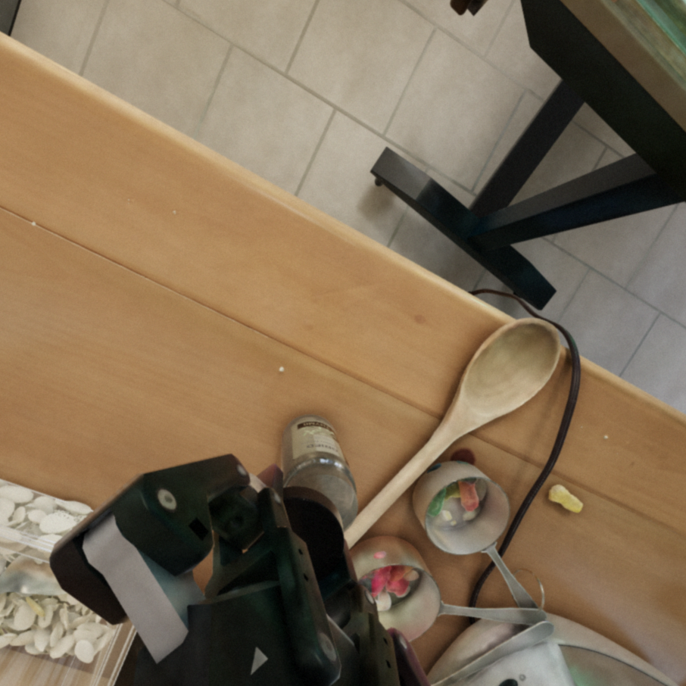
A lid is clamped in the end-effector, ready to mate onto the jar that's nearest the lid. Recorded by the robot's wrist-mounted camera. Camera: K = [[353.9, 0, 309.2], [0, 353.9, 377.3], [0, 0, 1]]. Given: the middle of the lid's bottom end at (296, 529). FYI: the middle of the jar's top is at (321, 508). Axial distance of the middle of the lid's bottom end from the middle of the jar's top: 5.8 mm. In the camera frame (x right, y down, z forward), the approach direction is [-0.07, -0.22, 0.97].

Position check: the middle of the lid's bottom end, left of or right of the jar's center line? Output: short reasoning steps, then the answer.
Leading end at (296, 529), jar at (321, 508)
Gap along the axis ≈ 5.8 mm
Pushed straight on, it lands at (295, 521)
Its miss has a component of 27.1 px left
Scale that way ≈ 2.08 px/mm
Offset = 27.1 / 2.08 = 13.0 mm
=> left
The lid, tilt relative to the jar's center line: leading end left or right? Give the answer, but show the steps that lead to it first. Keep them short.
Leading end at (296, 529)
10 mm back along its center line: (295, 542)
If it were straight, that would be at (297, 543)
The difference has a component of 1.5 px left
At about 2.28 px/mm, that's 1.5 / 2.28 = 0.7 mm
Its tail end leans asin(0.7 / 10) = 4° that way, so its leading end points right
=> right
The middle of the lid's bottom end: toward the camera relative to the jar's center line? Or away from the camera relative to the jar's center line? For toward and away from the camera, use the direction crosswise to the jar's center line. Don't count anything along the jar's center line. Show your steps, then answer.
Leading end at (296, 529), jar at (321, 508)
Gap along the axis ≈ 5.8 mm
Pushed straight on, it lands at (295, 521)
Its miss has a component of 9.7 px away from the camera
Scale that way ≈ 1.84 px/mm
Offset = 9.7 / 1.84 = 5.3 mm
=> away
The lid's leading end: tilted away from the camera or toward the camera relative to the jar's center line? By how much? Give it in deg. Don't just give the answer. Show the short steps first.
If it were straight, the lid would be seen about 36° from end-on
It's seen about 32° from end-on
Its tail end leans 36 - 32 = 4° toward the camera, so its leading end points away from the camera
=> away, 4°
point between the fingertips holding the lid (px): (295, 511)
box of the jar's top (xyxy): [284, 474, 358, 540]
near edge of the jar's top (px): (318, 474)
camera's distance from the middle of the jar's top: 18.2 cm
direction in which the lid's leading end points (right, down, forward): [0.00, -0.16, 0.99]
